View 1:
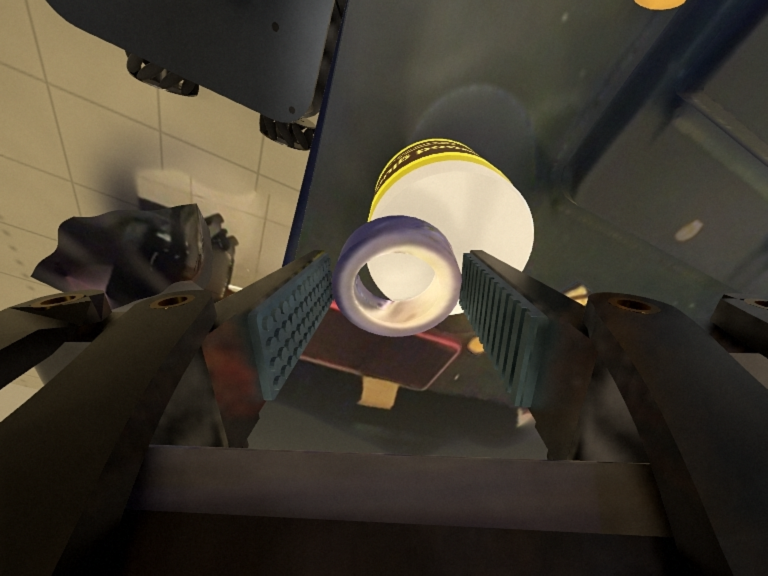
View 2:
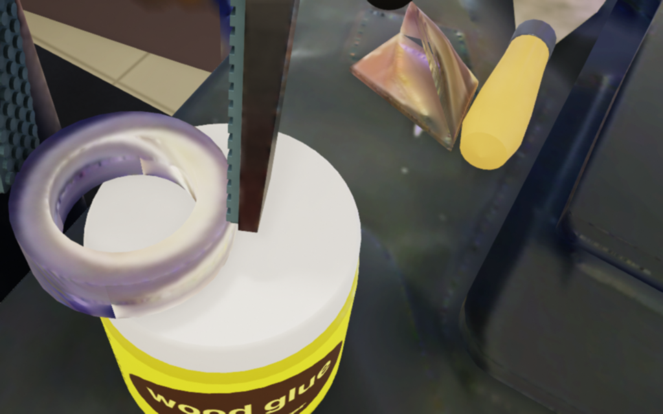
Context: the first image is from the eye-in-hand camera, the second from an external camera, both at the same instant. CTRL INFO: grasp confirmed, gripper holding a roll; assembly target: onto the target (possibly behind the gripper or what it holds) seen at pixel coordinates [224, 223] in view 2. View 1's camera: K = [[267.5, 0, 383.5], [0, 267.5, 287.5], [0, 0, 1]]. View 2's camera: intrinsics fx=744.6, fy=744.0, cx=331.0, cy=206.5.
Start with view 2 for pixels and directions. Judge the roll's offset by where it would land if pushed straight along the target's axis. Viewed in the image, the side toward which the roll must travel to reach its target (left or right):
Right
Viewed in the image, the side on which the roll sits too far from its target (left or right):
Left
